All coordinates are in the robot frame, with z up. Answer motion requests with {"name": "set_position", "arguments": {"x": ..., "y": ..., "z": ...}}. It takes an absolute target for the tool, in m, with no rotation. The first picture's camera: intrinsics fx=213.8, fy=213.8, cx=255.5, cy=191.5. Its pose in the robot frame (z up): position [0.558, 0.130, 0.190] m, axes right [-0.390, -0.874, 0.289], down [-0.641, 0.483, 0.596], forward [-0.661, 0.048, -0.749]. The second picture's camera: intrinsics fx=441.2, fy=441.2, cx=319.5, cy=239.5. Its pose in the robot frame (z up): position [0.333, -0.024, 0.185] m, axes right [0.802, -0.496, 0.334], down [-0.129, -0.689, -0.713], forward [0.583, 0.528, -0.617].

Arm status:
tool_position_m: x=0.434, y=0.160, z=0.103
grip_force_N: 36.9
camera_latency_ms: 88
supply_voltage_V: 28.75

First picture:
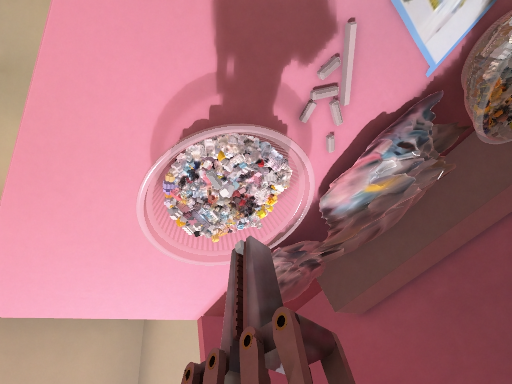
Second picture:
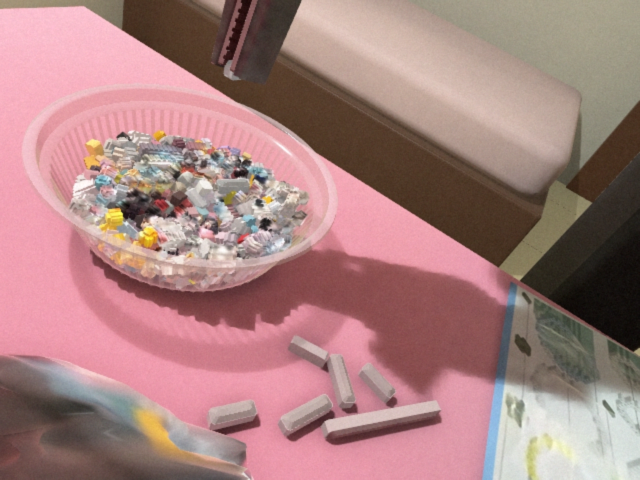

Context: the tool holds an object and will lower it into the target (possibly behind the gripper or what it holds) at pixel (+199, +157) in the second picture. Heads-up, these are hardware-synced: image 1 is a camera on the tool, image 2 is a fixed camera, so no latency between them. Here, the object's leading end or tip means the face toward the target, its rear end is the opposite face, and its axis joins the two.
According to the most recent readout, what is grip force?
36.9 N
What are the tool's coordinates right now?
x=0.434, y=0.160, z=0.103
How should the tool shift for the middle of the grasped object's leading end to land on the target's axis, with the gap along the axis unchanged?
{"name": "set_position", "arguments": {"x": 0.423, "y": 0.163, "z": 0.103}}
